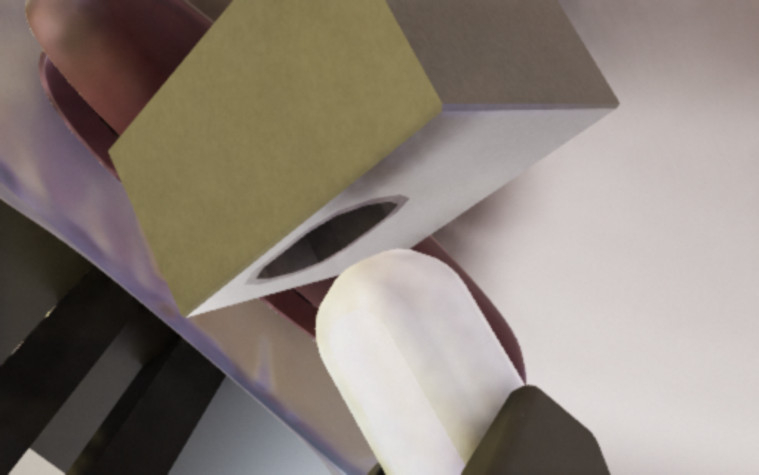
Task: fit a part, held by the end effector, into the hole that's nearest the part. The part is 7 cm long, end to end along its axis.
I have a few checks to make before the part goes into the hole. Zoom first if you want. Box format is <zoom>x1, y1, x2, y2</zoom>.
<zoom>110, 10, 570, 470</zoom>
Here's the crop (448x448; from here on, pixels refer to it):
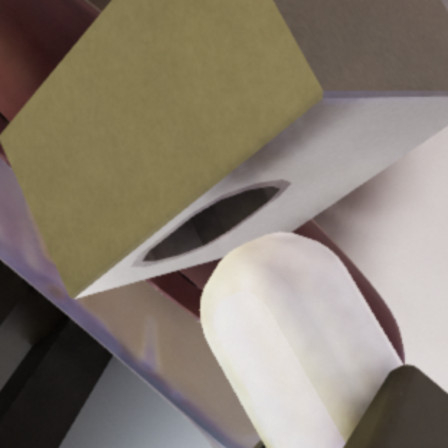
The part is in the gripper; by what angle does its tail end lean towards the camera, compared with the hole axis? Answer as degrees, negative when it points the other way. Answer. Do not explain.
-3.3
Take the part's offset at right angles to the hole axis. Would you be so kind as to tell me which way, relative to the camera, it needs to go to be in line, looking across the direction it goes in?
Away from the camera
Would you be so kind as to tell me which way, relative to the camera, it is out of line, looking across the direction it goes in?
Toward the camera
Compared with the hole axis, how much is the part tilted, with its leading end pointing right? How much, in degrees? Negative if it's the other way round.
-3.2
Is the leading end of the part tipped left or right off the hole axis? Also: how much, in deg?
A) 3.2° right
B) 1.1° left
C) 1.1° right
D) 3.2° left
D
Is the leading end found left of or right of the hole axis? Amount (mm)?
right, 3.0 mm
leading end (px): x=242, y=246
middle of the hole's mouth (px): x=211, y=225
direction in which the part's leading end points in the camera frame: [-0.50, -0.86, 0.13]
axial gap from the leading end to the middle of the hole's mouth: 7.9 mm
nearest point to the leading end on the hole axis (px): x=231, y=266
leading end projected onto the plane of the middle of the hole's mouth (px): x=219, y=201
